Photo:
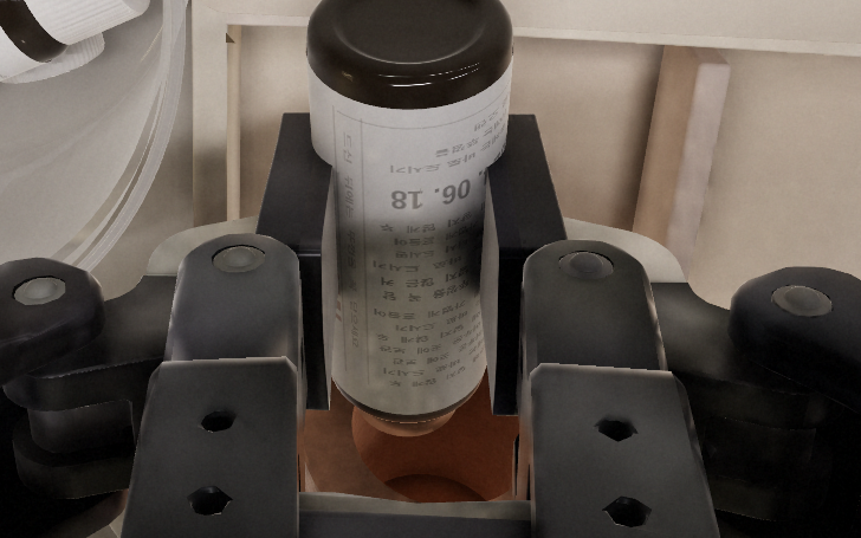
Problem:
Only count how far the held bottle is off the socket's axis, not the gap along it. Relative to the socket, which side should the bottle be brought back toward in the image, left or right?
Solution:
Right
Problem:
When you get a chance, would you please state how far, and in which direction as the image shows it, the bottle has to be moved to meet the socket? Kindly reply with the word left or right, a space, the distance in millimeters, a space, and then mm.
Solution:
right 6.5 mm
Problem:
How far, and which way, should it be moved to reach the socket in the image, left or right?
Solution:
6.5 mm right
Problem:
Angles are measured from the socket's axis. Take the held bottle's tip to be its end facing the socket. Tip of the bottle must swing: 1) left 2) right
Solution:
1
